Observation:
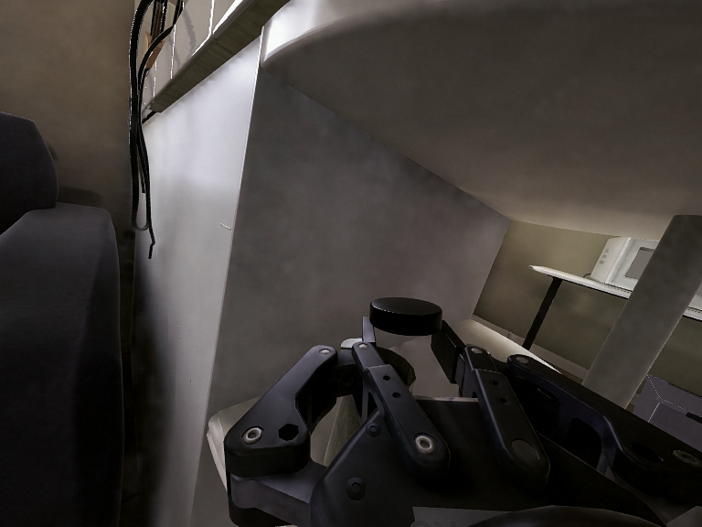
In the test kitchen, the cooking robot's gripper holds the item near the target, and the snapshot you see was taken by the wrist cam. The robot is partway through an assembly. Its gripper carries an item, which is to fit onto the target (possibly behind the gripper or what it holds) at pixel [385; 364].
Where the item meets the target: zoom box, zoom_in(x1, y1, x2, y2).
zoom_in(330, 290, 460, 420)
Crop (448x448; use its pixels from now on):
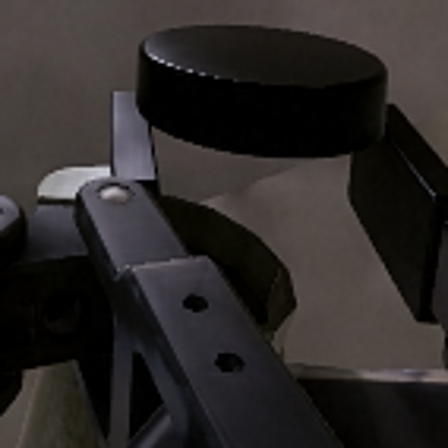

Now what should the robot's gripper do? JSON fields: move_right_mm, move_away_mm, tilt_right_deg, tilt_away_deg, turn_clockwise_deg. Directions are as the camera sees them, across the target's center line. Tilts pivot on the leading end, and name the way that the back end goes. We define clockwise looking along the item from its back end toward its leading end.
{"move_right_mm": -2.7, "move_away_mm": -9.6, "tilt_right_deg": 14, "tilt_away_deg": -4, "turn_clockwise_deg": 0}
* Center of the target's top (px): (192, 257)
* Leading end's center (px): (256, 113)
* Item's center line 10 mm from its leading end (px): (259, 61)
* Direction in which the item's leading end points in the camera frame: [-0.04, 1.00, 0.09]
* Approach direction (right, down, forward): [-0.25, 0.94, 0.22]
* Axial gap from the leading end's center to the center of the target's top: 0.0271 m
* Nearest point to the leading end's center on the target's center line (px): (235, 127)
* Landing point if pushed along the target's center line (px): (214, 237)
